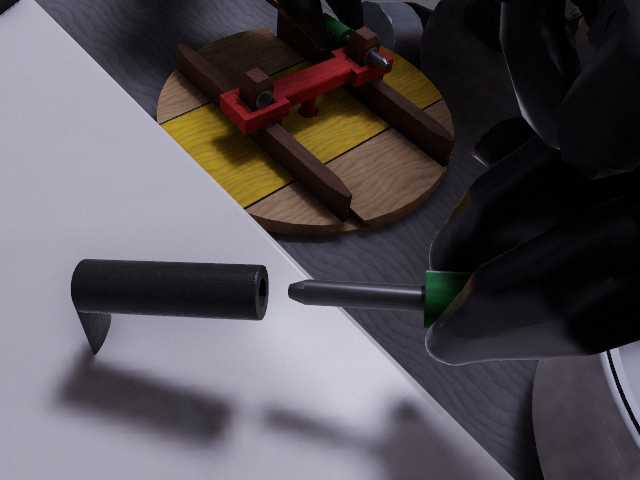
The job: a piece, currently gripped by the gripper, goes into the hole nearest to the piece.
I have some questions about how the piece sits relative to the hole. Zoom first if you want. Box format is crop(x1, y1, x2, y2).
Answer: crop(220, 150, 420, 350)
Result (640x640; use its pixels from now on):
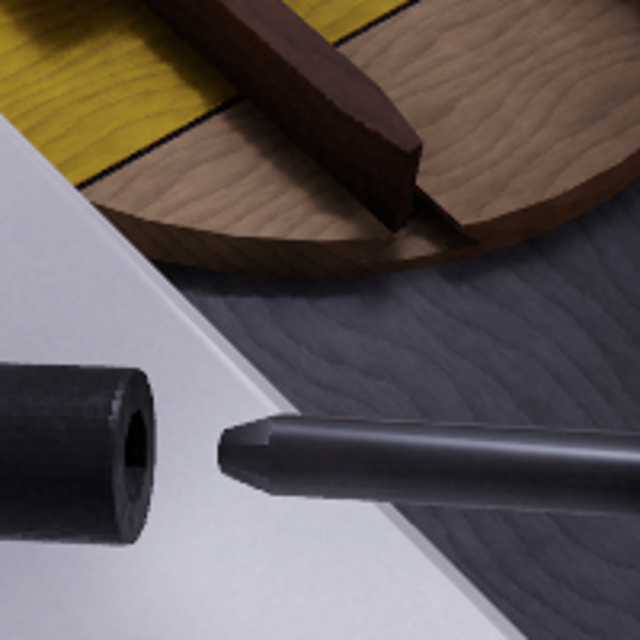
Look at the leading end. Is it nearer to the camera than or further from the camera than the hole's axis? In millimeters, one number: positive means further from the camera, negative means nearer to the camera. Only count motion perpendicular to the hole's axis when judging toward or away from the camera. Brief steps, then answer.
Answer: Leading end at [221, 451], hole at [135, 456]
Gap along the axis ≈ 6.5 mm
Pushed straight in, it lands at [151, 448]
Its miss has a component of 15.2 px further from the camera
Scale that way ≈ 2.65 px/mm
Offset = 15.2 / 2.65 = 5.7 mm
So: 5.7
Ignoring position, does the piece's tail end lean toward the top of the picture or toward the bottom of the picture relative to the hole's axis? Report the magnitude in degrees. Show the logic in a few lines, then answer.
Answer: Leading end at [221, 451]
30 mm back along its center line: [555, 469]
If it were straight, that would be at [556, 464]
The difference has a component of 5.4 px toward the bottom of the picture
At about 11.43 px/mm, that's 5.4 / 11.43 = 0.5 mm
Its tail end leans asin(0.5 / 30) = 1° that way, so its leading end points toward the top of the picture
So: Down, 1 degree
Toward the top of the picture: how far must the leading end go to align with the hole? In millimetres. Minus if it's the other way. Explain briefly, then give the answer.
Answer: Leading end at [221, 451], hole at [135, 456]
Gap along the axis ≈ 6.5 mm
Pushed straight in, it lands at [151, 448]
Its miss has a component of 8.9 px toward the top of the picture
Scale that way ≈ 11.25 px/mm
Offset = 8.9 / 11.25 = 0.8 mm
So: -0.8
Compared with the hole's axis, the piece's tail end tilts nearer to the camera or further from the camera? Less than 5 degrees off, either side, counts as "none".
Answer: none
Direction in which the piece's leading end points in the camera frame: [-0.99, -0.04, 0.16]
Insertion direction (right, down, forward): [-0.99, -0.03, 0.15]
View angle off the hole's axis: 76 degrees
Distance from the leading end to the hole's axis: 5.8 mm
